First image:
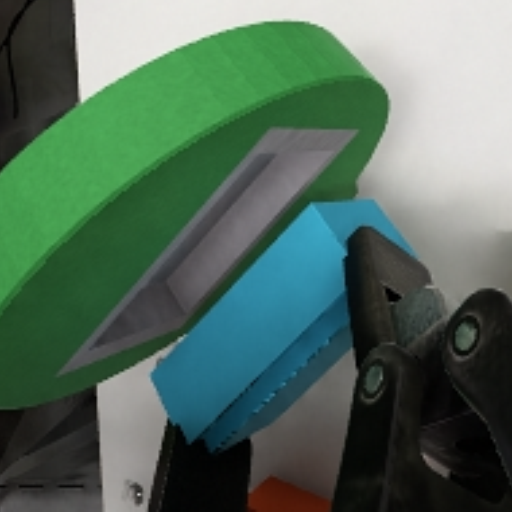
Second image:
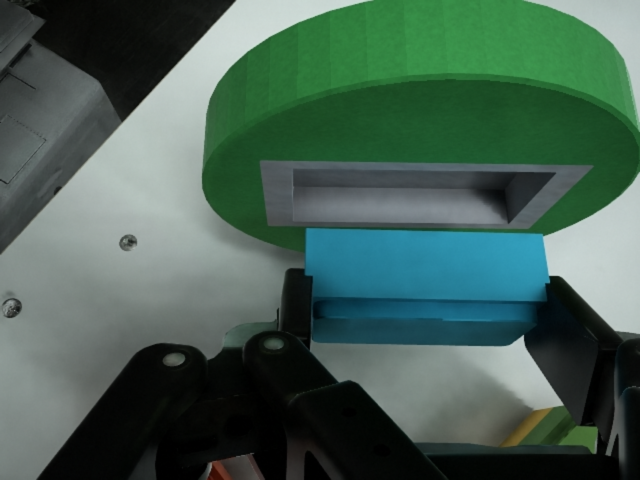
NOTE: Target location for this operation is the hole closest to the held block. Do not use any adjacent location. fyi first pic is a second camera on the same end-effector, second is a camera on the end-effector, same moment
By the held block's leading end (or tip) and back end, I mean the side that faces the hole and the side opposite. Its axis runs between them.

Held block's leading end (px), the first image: (265, 283)
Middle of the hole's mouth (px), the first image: (217, 245)
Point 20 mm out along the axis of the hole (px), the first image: (261, 310)
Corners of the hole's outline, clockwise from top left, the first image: (258, 153), (334, 150), (186, 314), (86, 351)
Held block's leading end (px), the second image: (414, 253)
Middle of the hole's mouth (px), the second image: (412, 199)
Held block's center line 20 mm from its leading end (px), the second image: (418, 319)
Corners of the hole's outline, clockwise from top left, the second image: (291, 168), (557, 172), (508, 223), (292, 221)
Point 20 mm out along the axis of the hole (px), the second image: (416, 265)
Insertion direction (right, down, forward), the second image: [0.00, -0.94, 0.34]
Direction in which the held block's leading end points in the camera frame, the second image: [0.01, -0.91, 0.41]
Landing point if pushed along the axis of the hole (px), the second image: (411, 208)
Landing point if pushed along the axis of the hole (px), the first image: (234, 239)
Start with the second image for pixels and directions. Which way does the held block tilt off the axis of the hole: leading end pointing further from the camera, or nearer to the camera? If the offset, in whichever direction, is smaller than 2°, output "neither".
Further
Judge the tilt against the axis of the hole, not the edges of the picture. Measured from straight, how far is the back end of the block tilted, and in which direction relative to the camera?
4°, toward the camera
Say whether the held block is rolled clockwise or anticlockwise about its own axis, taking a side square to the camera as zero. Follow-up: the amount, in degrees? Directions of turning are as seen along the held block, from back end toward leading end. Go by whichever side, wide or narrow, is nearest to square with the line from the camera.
Clockwise, 11°
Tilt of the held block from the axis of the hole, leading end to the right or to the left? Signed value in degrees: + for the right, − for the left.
0
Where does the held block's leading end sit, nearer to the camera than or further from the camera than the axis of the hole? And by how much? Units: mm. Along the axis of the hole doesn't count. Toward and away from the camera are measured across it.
Further, 7 mm
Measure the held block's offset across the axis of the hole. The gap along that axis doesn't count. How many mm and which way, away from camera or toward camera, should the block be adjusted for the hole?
7 mm toward the camera.
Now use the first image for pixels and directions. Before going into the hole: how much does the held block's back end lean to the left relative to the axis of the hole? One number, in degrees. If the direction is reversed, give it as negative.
3
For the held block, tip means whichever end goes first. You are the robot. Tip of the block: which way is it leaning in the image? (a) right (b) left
a
